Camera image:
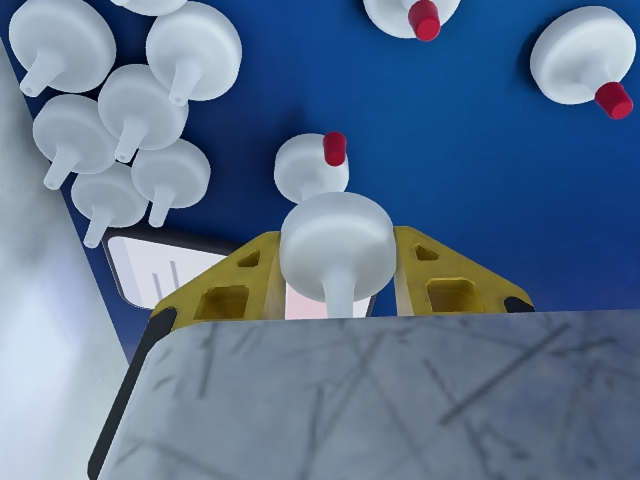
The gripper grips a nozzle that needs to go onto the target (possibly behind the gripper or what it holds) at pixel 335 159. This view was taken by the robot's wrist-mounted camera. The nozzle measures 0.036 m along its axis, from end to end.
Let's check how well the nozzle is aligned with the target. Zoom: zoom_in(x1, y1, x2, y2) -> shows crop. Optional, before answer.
zoom_in(190, 60, 490, 360)
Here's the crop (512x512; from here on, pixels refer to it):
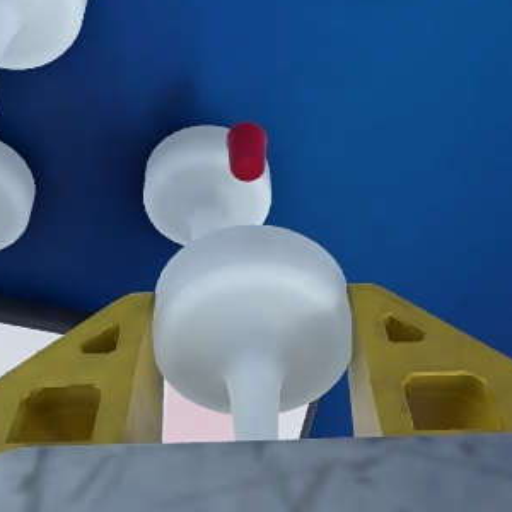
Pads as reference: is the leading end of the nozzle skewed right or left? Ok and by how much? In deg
1° left
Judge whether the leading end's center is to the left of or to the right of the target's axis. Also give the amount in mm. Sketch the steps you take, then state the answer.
Leading end at (251, 304), target at (247, 170)
Gap along the axis ≈ 37.9 mm
Pushed straight on, it lands at (246, 164)
Its miss has a component of 0.4 px left
Scale that way ≈ 5.06 px/mm
Offset = 0.4 / 5.06 = 0.1 mm
Final answer: 0.1 mm left
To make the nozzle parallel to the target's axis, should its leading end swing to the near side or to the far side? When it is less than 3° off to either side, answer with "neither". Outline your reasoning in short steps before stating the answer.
Leading end at (251, 304)
20 mm back along its center line: (254, 390)
If it were straight, that would be at (254, 401)
The difference has a component of 10.9 px to the near side
At about 4.07 px/mm, that's 10.9 / 4.07 = 2.7 mm
Its tail end leans asin(2.7 / 20) = 8° that way, so its leading end points to the far side
Final answer: Near side
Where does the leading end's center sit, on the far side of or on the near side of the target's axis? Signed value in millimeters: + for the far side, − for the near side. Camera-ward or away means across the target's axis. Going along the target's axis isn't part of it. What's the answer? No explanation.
-1.5
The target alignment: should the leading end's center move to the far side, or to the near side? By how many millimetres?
1.5 mm to the far side
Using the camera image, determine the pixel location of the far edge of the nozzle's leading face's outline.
(253, 374)
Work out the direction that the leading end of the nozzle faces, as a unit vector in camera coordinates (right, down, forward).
[0.00, -0.63, 0.77]
